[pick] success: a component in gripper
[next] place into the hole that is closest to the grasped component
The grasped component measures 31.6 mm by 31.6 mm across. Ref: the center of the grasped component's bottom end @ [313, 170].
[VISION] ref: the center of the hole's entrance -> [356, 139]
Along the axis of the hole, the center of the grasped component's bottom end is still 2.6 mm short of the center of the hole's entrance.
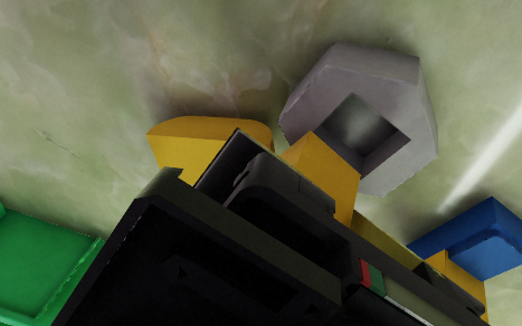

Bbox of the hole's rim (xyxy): [305, 91, 411, 180]
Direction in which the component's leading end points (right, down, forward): [0.20, -0.66, 0.72]
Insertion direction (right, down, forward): [0.19, -0.67, 0.72]
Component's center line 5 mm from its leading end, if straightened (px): [311, 177]
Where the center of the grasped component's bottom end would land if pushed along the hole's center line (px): [314, 166]
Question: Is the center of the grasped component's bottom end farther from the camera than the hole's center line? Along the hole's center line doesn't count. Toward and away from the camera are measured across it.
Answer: Yes
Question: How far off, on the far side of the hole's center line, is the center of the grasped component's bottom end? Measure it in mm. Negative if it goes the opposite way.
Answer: 21
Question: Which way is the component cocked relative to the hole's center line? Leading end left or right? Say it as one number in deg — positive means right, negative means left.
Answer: 0
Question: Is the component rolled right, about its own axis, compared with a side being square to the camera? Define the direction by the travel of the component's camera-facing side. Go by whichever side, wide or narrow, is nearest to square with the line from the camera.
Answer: Yes
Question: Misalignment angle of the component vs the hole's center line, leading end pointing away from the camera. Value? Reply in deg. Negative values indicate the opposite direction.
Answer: 0
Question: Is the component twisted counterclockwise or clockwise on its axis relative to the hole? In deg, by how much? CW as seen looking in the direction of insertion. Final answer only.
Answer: 5° clockwise
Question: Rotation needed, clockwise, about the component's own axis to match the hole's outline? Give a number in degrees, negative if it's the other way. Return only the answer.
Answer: -5
